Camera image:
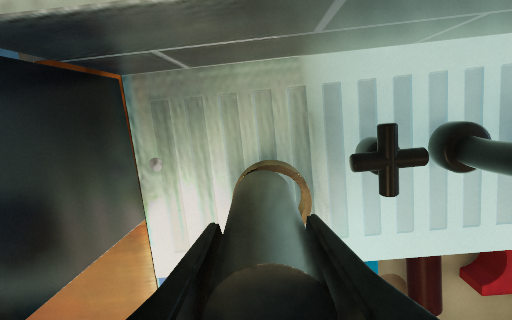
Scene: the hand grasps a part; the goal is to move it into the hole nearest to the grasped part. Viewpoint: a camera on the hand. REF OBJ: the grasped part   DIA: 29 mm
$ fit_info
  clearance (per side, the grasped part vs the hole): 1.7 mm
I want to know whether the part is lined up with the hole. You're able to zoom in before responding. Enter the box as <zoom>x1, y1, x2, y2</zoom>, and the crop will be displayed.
<zoom>100, 70, 350, 320</zoom>
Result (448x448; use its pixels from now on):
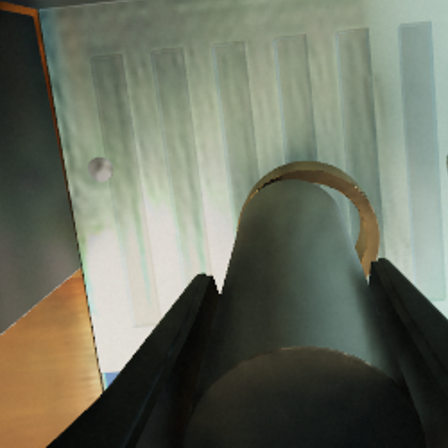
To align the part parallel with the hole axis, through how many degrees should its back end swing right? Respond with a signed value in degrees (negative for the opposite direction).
-1
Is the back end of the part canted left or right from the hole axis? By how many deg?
Right, 1°
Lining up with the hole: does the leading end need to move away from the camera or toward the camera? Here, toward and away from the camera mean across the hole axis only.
Away
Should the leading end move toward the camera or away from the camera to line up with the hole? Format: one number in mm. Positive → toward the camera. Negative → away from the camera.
-3.7
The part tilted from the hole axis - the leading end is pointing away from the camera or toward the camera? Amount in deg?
Toward, 1°
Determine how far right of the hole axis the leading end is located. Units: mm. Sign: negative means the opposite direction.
-4.3
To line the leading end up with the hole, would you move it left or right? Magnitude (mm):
Right, 4.3 mm
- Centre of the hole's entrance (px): (308, 240)
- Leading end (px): (291, 230)
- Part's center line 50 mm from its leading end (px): (296, 312)
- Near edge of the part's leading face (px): (288, 179)
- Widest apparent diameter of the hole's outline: 116 px
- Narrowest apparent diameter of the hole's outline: 111 px
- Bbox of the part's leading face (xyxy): [239, 179, 344, 279]
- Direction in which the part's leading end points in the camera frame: [0.01, -0.18, 0.98]
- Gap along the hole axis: 1.9 mm
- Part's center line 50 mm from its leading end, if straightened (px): (292, 309)
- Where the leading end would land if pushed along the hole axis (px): (291, 228)
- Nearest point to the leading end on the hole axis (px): (308, 242)
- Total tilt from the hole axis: 1°
